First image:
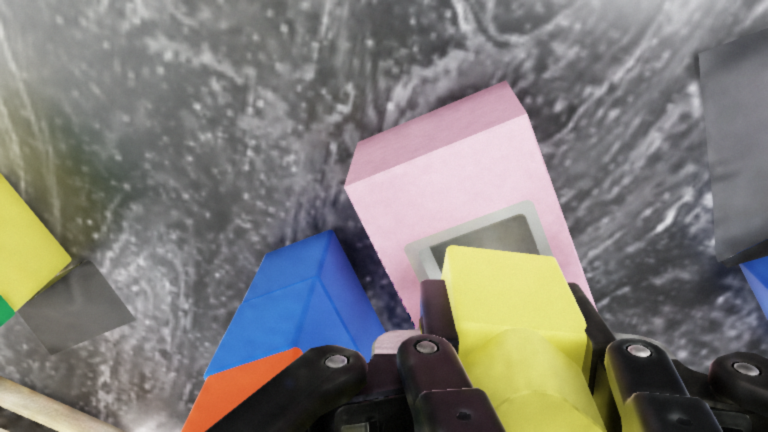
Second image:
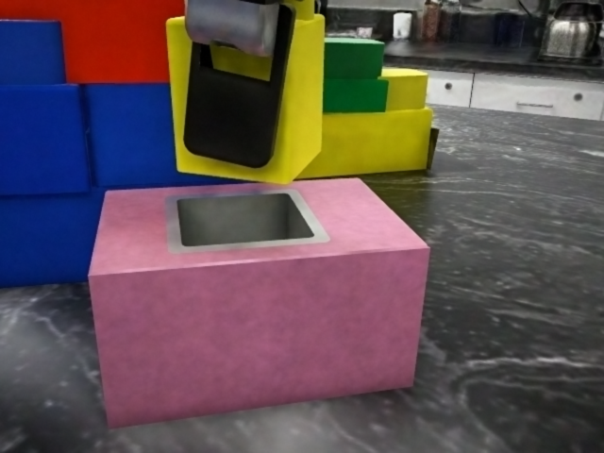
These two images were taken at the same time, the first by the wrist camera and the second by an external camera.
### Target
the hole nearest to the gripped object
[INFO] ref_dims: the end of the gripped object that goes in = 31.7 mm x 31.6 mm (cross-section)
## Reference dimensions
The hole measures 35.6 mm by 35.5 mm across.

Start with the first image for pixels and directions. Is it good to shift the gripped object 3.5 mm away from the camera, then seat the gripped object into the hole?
Not yet. Roll the gripped object 30.7° counterclockwise, as seen from its tail end. Then make that move, and slide it straight in.
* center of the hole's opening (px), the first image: [488, 277]
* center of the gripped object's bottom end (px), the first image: [491, 297]
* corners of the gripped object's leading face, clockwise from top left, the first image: [447, 244], [557, 256], [532, 346], [430, 335]
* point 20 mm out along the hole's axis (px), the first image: [496, 312]
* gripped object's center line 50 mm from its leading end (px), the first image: [523, 423]
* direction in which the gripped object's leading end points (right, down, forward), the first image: [0.02, -0.43, 0.90]
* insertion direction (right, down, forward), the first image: [0.05, -0.42, 0.91]
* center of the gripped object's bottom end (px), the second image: [253, 160]
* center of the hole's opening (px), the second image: [241, 216]
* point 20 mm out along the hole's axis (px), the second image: [240, 150]
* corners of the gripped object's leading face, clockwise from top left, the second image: [174, 171], [224, 139], [322, 150], [288, 185]
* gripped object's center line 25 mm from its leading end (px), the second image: [250, 68]
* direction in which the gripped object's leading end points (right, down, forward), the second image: [-0.01, 0.91, 0.42]
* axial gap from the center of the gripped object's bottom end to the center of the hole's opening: 17.0 mm
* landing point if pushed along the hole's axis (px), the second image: [253, 216]
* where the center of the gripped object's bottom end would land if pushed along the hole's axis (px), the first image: [485, 268]
